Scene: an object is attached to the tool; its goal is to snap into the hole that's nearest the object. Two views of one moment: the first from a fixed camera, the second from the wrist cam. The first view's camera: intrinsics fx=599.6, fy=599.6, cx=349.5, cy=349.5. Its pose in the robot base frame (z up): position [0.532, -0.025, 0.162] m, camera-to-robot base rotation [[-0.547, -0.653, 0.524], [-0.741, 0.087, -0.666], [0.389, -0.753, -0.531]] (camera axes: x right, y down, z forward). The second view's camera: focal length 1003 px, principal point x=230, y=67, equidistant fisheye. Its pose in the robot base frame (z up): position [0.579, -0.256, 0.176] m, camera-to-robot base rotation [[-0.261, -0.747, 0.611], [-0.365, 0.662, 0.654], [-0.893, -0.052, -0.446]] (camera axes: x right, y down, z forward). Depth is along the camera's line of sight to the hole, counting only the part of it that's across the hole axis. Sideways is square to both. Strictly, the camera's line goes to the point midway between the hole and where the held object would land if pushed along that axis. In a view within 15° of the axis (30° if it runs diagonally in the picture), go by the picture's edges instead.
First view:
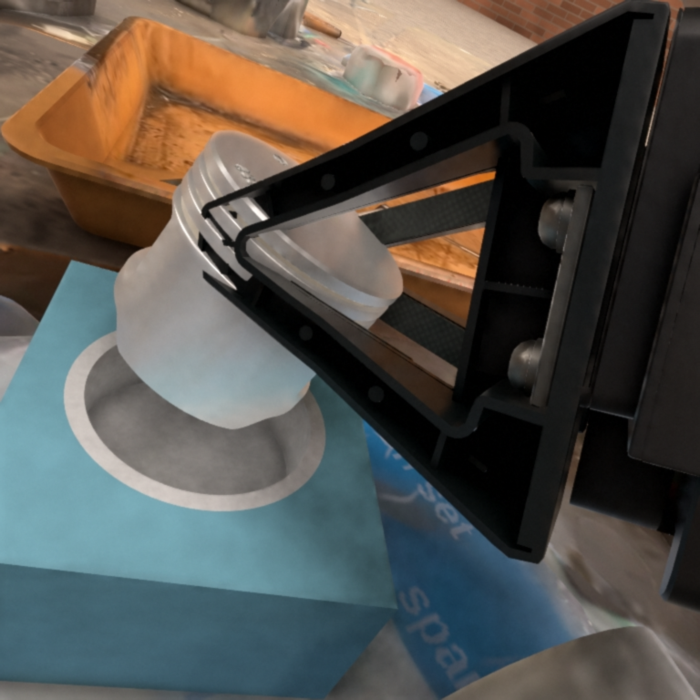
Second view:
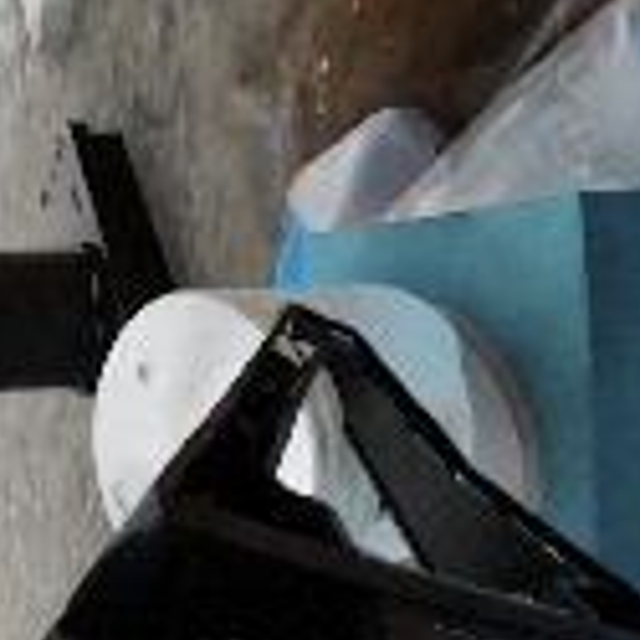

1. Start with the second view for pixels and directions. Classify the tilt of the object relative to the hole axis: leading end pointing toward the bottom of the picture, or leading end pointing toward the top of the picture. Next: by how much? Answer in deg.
Up, 2 deg
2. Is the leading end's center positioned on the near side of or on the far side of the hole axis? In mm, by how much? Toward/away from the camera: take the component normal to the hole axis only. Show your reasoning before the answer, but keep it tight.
The second view: leading end at x=369, y=423, hole at x=424, y=466
The first view: leading end at x=205, y=346, hole at x=205, y=403
Let g be the gap along the axis, d the offset away from the second view's camera, and s the offset downward in the second view
s ≈ -10.2 mm
In the second view it looks 8.9 mm out along the axis: 0.81 g + 0.59 d + 0.02 s = 8.9
In the first view it looks -5.0 mm across the axis (right is positive): -0.93 d + 0.36 s = -5.0
Solving: g = 10.2 mm, d = 1.4 mm
Final answer: Far side, 1.4 mm
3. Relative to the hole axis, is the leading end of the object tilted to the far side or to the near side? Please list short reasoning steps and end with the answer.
If it were straight, the object would be seen about 56° from end-on
It's seen about 39° from end-on
Its rear end leans 56 - 39 = 17° to the near side, so its leading end points to the far side
Final answer: Far side
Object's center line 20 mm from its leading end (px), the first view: x=250, y=291
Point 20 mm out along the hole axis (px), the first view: x=227, y=343
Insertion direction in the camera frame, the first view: [-0.39, 0.75, 0.53]
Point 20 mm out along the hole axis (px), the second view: x=339, y=483
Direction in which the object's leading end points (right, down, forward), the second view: [0.72, 0.14, 0.68]
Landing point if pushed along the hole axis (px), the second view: x=412, y=416
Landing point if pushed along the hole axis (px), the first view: x=195, y=375
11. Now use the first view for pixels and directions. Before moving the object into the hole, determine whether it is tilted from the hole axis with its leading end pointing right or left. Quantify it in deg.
Left, 17 deg
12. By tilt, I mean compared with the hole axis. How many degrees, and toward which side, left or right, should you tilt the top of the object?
17 degrees, left
